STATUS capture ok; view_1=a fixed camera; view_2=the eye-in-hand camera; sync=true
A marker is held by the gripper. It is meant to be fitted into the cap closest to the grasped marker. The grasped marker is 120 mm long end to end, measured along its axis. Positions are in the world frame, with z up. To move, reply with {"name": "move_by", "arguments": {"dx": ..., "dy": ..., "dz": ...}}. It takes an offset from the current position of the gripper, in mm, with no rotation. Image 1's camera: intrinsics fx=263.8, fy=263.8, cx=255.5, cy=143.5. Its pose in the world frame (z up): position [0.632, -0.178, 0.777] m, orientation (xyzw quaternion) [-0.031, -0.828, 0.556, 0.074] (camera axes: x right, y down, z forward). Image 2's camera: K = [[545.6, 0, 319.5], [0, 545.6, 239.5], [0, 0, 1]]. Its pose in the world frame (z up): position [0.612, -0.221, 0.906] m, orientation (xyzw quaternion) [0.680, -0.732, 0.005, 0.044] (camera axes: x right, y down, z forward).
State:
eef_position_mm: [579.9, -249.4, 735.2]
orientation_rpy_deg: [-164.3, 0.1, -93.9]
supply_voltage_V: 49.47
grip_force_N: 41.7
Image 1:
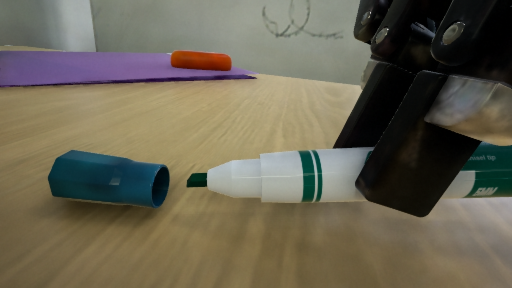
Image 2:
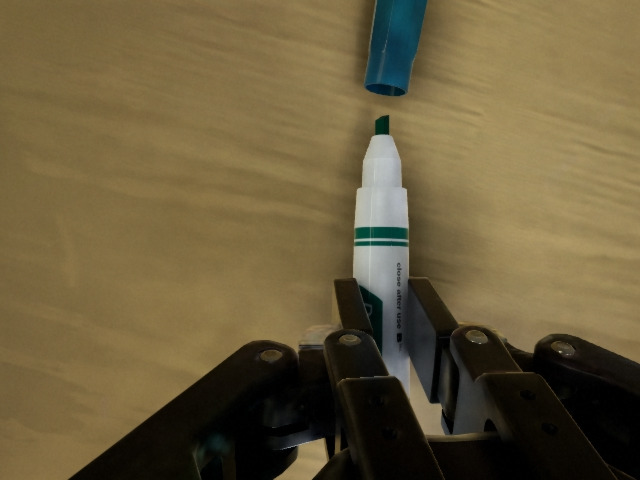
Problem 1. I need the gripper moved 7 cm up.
{"name": "move_by", "arguments": {"dx": 0.0, "dy": 0.0, "dz": 70.0}}
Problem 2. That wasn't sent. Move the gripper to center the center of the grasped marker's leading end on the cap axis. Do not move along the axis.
{"name": "move_by", "arguments": {"dx": 0.0, "dy": 0.3, "dz": -2.6}}
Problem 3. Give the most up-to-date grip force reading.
41.7 N
